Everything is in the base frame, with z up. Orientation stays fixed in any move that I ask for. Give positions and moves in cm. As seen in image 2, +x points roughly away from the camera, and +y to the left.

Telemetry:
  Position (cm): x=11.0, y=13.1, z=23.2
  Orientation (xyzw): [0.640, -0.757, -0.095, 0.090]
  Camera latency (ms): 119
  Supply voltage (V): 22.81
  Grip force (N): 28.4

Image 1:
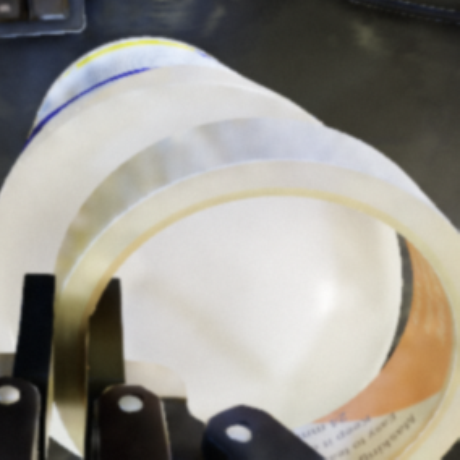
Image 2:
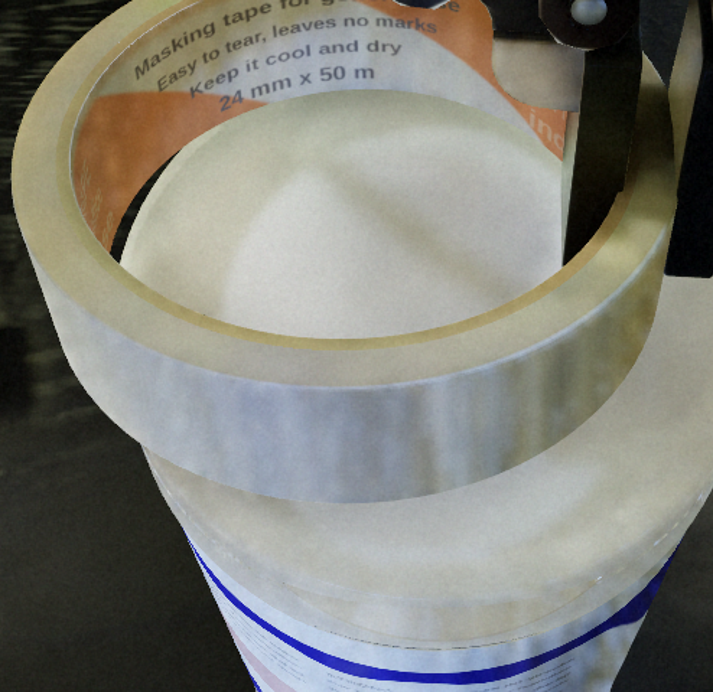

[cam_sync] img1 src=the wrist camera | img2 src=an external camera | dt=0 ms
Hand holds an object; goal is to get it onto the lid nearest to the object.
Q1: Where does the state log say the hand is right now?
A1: x=11.0, y=13.1, z=23.2

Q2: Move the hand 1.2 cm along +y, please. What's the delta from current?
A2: x=0.0, y=1.2, z=0.0

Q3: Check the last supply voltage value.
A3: 22.81 V

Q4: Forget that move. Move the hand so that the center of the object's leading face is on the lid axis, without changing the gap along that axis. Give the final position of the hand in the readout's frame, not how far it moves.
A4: x=11.2, y=11.8, z=23.2
